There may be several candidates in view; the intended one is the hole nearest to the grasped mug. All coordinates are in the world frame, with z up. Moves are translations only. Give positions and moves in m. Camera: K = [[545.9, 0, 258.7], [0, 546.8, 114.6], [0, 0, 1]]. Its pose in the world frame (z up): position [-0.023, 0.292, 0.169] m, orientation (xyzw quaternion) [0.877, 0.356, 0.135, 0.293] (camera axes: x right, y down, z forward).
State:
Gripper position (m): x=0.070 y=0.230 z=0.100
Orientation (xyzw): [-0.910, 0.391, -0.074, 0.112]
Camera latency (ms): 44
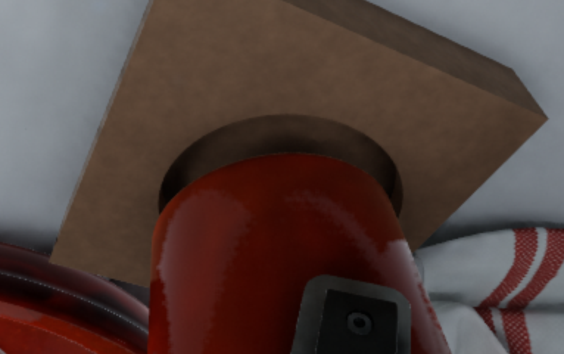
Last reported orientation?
[-0.910, 0.391, -0.074, 0.112]
